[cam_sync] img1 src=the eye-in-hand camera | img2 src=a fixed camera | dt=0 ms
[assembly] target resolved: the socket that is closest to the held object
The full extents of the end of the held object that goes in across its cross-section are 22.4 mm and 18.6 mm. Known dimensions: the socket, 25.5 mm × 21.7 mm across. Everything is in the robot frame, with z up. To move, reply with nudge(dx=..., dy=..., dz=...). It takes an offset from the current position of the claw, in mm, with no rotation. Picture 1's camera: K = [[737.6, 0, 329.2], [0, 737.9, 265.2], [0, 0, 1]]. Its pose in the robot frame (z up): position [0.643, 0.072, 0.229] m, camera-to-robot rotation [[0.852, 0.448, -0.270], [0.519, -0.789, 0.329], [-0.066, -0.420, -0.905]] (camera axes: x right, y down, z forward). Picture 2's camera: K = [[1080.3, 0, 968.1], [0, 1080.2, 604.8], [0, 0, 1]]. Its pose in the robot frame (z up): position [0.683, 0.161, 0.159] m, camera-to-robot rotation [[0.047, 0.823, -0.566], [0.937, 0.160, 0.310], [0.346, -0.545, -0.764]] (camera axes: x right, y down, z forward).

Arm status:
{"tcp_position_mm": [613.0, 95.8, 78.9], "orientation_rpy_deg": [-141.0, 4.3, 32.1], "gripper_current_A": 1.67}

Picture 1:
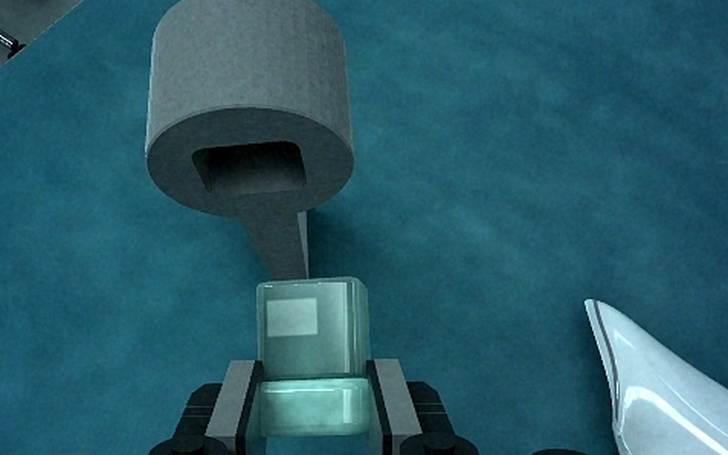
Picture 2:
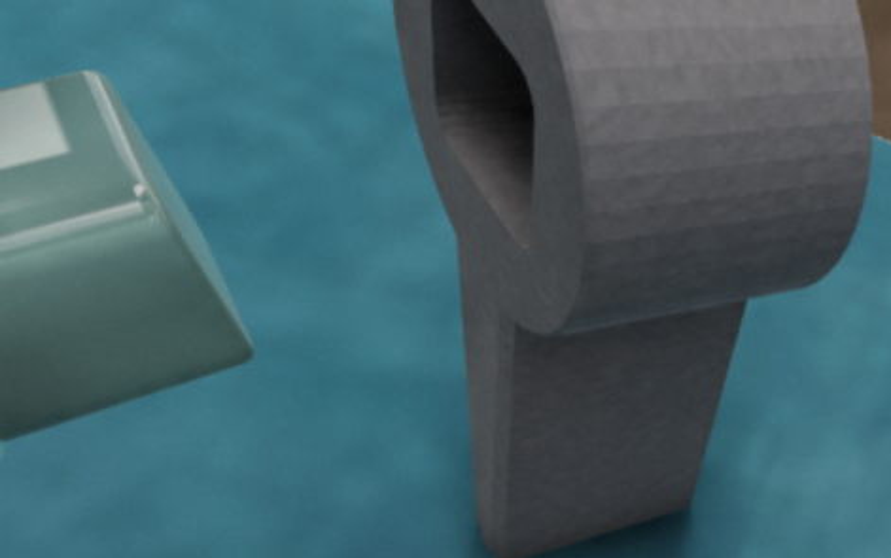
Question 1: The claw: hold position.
nudge(dx=0.0, dy=0.0, dz=0.0)
